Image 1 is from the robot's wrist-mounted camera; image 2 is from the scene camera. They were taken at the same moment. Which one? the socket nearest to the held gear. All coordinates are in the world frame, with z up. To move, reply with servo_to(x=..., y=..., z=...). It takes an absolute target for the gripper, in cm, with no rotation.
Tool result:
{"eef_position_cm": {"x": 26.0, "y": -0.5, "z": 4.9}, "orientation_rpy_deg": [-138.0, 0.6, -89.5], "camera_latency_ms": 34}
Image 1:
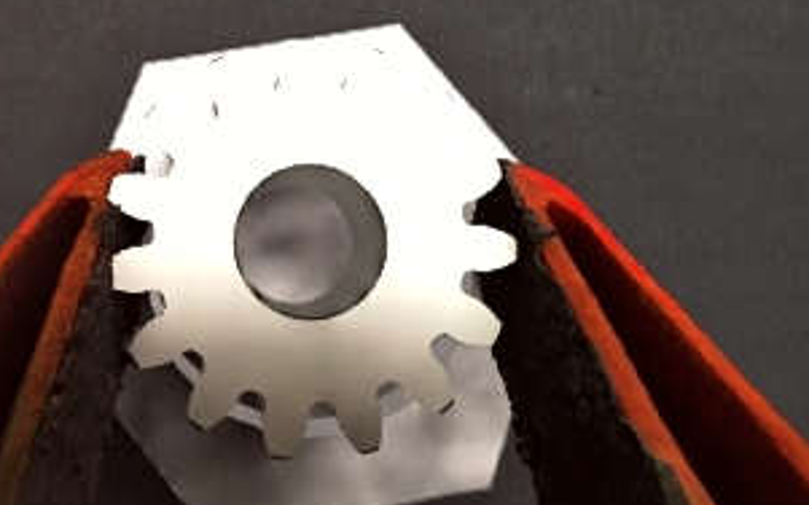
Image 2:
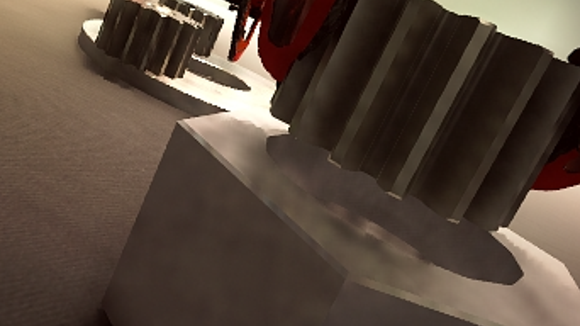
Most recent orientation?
[-138.0, 0.6, -89.5]
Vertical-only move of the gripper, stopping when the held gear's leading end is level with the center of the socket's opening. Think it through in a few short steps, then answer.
Now at {"x": 26.0, "y": -0.5, "z": 4.9}
Move by {"x": 0.0, "y": 0.0, "z": -0.5}
x: 26.0 + 0.0 = 26.0
y: -0.5 + 0.0 = -0.5
z: 4.9 - 0.5 = 4.4
Answer: servo_to(x=26.0, y=-0.5, z=4.4)
